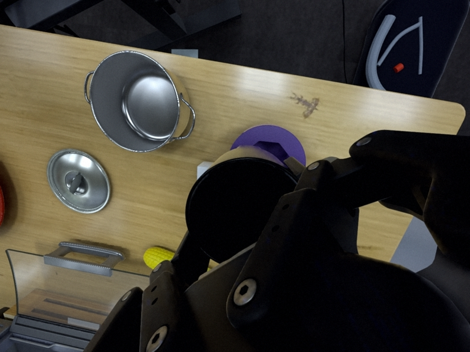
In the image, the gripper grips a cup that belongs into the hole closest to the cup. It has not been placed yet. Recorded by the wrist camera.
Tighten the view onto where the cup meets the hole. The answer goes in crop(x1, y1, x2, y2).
crop(190, 110, 320, 240)
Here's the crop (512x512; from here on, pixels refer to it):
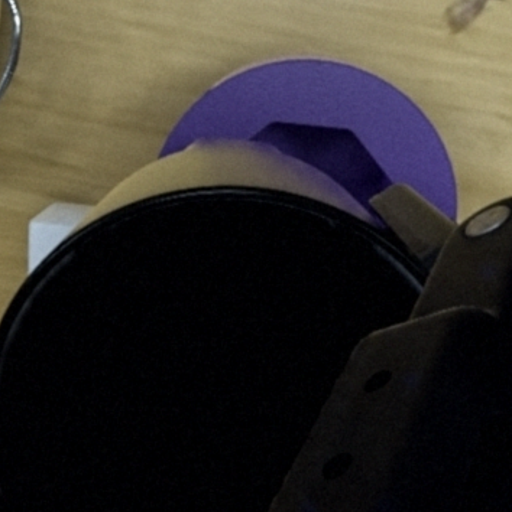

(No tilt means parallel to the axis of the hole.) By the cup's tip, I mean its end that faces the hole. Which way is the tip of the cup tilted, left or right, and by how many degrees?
Left, 4 degrees

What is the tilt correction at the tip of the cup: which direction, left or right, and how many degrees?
Right, 4°

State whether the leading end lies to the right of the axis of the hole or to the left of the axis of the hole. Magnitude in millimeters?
Left, 22.3 mm

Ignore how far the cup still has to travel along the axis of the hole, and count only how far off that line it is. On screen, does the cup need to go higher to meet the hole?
No

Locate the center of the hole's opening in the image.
(298, 216)

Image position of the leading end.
(227, 220)

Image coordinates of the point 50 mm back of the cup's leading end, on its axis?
(227, 270)

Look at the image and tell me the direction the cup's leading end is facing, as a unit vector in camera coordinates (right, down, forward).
[0.06, -0.30, 0.95]

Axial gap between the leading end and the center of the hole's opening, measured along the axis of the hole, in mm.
Hard to tell when looking along the axis: roughly 0 to 27 mm. A side view would help.

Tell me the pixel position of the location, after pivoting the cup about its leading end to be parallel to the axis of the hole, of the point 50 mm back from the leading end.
(213, 269)

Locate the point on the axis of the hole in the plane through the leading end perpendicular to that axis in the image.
(300, 231)

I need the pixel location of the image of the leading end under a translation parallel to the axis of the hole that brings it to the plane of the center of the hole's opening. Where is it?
(231, 205)
